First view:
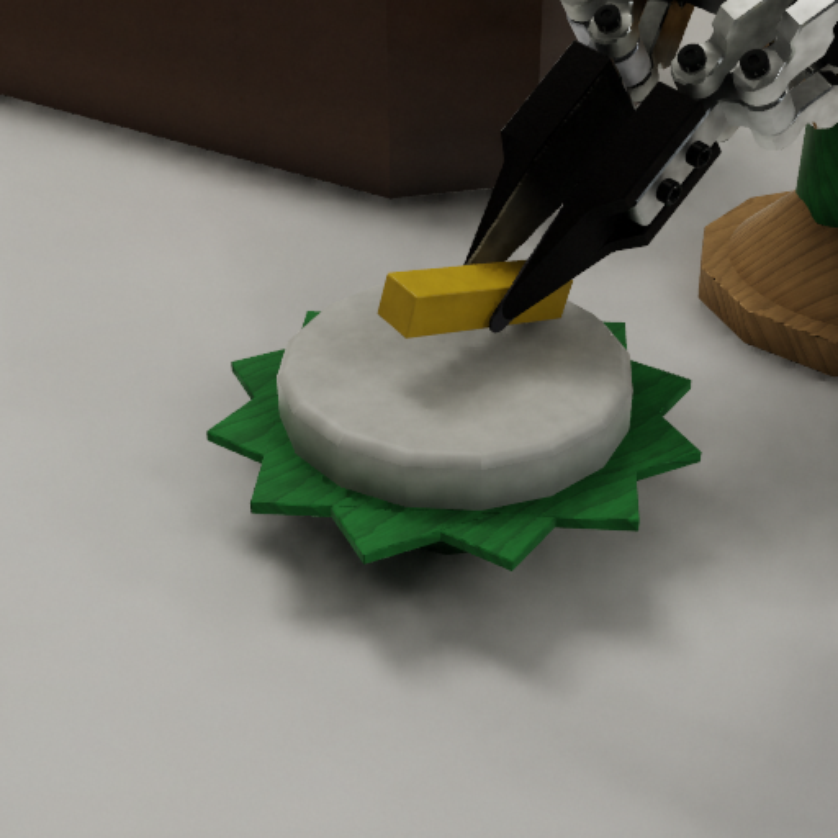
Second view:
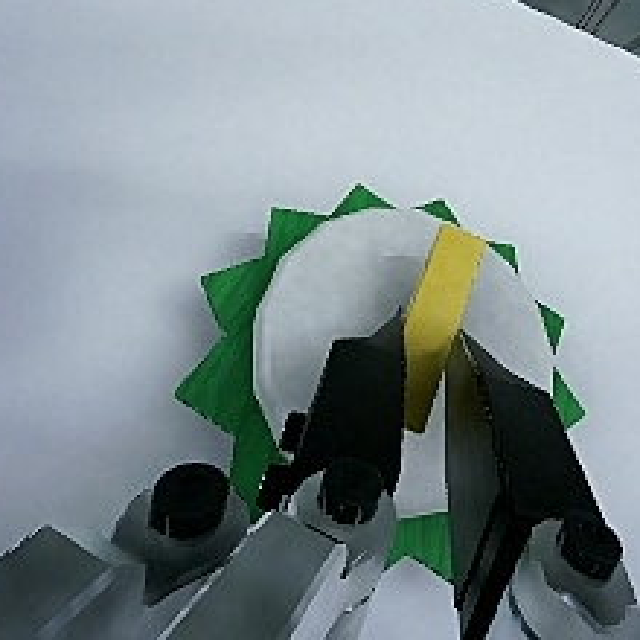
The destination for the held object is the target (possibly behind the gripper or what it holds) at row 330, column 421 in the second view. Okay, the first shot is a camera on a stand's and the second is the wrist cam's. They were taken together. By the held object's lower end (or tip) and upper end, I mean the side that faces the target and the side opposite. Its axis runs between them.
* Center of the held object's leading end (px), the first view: x=471, y=317
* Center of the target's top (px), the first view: x=455, y=353
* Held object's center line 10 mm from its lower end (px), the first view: x=483, y=275
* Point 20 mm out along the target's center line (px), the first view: x=456, y=271
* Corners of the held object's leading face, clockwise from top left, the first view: x=375, y=314, x=531, y=296, x=562, y=319, x=405, y=340
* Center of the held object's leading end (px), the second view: x=425, y=328
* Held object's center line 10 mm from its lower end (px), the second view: x=434, y=319
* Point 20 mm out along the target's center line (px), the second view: x=452, y=295
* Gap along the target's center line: 0.84 cm
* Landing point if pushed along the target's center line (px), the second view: x=413, y=342
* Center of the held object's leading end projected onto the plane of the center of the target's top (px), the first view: x=471, y=350
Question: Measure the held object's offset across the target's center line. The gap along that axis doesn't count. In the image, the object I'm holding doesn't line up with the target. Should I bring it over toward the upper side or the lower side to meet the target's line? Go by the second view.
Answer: upper
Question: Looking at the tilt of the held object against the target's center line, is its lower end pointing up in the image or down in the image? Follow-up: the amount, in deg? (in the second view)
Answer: 11° up
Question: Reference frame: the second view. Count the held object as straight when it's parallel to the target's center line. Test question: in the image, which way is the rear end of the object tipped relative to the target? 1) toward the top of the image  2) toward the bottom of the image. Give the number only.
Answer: 2
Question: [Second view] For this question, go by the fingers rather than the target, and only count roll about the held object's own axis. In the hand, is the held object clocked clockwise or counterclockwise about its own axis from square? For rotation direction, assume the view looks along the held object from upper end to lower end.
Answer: Clockwise
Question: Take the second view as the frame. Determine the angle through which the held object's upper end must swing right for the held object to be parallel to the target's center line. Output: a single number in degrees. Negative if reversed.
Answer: 9
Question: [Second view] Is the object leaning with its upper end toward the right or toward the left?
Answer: Its upper end is leaning toward the left.
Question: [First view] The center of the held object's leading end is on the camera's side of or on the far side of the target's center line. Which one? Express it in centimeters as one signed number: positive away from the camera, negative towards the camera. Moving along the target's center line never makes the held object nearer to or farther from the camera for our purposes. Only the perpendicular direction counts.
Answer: 0.14
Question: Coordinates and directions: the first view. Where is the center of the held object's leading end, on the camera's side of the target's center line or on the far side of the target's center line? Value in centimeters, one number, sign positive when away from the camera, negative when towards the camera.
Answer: 0.14
